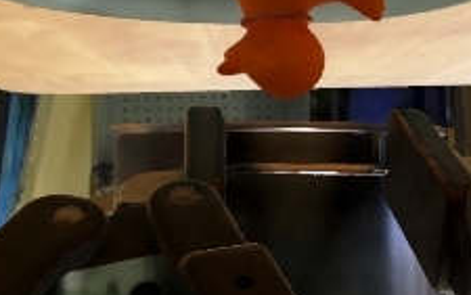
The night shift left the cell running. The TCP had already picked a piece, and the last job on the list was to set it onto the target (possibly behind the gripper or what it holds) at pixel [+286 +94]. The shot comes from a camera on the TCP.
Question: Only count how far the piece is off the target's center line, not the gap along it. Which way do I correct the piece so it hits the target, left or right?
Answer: right
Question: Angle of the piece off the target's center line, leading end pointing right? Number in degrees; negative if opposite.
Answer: 1.3
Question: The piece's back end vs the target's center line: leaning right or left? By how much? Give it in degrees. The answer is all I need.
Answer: left, 1.3°
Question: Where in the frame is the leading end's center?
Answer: (273, 127)
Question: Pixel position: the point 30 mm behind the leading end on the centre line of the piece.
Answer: (275, 236)
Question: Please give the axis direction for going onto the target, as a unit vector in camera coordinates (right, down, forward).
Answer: [-0.02, -0.98, 0.22]
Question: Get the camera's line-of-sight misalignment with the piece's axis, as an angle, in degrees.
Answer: 87.8°
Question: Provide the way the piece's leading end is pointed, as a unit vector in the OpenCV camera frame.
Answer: [0.00, -0.98, 0.22]
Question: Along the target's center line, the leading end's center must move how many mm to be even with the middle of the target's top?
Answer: 9.6 mm
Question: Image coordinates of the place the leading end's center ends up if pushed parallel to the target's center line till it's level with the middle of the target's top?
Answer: (272, 94)
